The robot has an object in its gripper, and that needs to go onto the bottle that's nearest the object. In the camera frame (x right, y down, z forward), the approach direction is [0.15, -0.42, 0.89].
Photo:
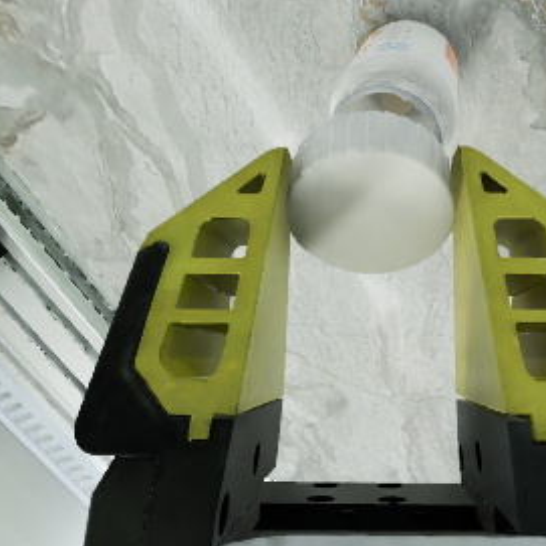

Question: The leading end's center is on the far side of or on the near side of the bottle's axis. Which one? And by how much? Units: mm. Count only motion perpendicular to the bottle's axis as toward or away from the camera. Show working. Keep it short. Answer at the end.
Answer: Leading end at (370, 178), bottle at (383, 141)
Gap along the axis ≈ 28.7 mm
Pushed straight on, it lands at (384, 135)
Its miss has a component of 5.7 px to the near side
Scale that way ≈ 2.98 px/mm
Offset = 5.7 / 2.98 = 1.9 mm
Final answer: 1.9 mm to the near side

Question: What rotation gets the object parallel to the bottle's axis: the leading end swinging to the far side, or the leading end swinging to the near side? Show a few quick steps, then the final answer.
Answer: Leading end at (370, 178)
10 mm back along its center line: (370, 203)
If it were straight, that would be at (364, 196)
The difference has a component of 5.4 px to the far side
At about 3.52 px/mm, that's 5.4 / 3.52 = 1.5 mm
Its tail end leans asin(1.5 / 10) = 9° that way, so its leading end points to the near side
Final answer: Far side

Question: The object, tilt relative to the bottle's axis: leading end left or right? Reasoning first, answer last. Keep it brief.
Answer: Leading end at (370, 178)
10 mm back along its center line: (370, 203)
If it were straight, that would be at (364, 196)
The difference has a component of 7.8 px right
At about 4.08 px/mm, that's 7.8 / 4.08 = 1.9 mm
Its tail end leans asin(1.9 / 10) = 11° that way, so its leading end points left
Final answer: Left

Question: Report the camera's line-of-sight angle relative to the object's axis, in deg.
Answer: 39

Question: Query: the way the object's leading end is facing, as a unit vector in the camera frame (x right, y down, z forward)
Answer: [0.01, -0.60, 0.80]
